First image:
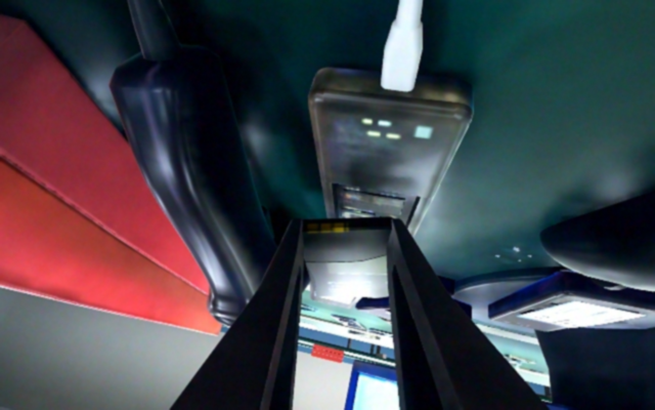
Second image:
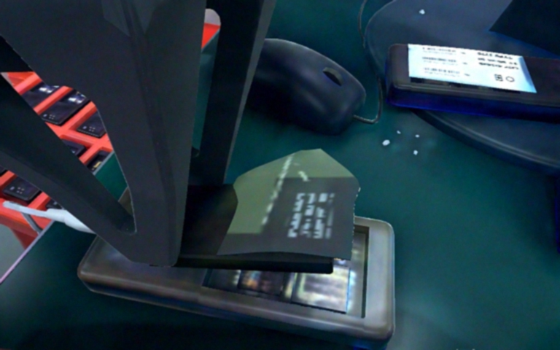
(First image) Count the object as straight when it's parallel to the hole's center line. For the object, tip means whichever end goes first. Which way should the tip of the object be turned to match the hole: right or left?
Right

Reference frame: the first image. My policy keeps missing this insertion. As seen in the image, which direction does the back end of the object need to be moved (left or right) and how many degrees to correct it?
Left, 11 degrees

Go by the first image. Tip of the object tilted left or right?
Left

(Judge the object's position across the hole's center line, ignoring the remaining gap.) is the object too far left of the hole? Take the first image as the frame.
yes

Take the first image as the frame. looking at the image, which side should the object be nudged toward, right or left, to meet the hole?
right

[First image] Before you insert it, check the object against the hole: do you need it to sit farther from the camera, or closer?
Farther

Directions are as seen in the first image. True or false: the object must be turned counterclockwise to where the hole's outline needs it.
False

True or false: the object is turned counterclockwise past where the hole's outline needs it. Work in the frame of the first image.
True

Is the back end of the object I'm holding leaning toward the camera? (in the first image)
Yes.

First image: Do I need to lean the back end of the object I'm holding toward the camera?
No.

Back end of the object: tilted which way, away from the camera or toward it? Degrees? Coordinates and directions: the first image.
Toward the camera, 12°
